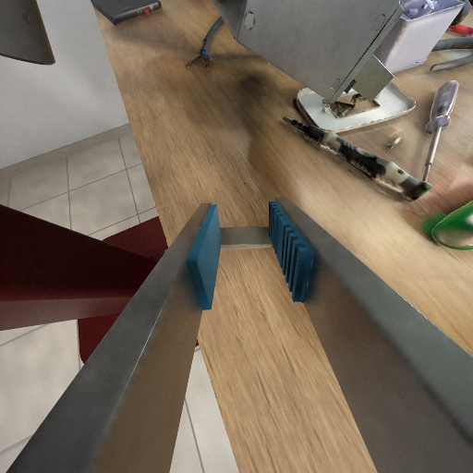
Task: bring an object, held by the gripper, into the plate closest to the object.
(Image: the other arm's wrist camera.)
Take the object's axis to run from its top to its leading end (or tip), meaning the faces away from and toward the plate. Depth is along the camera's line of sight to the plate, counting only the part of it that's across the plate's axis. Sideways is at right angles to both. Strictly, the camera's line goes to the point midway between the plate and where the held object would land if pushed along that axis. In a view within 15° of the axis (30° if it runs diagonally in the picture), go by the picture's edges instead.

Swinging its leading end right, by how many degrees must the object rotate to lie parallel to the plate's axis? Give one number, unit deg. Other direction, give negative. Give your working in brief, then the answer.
Leading end at (360, 99)
10 mm back along its center line: (365, 89)
If it were straight, that would be at (367, 89)
The difference has a component of 1.2 px left
At about 0.95 px/mm, that's 1.2 / 0.95 = 1.3 mm
Its top leans asin(1.3 / 10) = 7° that way, so its leading end points right
Final answer: -7
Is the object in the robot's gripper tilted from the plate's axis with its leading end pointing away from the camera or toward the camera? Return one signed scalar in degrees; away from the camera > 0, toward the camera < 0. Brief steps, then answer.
If it were straight, the object would be seen about 65° from end-on
It's seen about 59° from end-on
Its top leans 65 - 59 = 6° toward the camera, so its leading end points away from the camera
Final answer: 6
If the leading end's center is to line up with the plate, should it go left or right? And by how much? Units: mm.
Left, 8.4 mm
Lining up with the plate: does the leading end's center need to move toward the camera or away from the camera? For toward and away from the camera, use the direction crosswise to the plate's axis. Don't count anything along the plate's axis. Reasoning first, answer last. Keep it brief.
Leading end at (360, 99), plate at (353, 98)
Gap along the axis ≈ 9.1 mm
Pushed straight in, it lands at (355, 108)
Its miss has a component of 8.7 px toward the camera
Scale that way ≈ 0.52 px/mm
Offset = 8.7 / 0.52 = 16.7 mm
Final answer: Away
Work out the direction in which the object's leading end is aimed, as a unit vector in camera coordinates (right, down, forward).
[0.22, 0.33, 0.92]
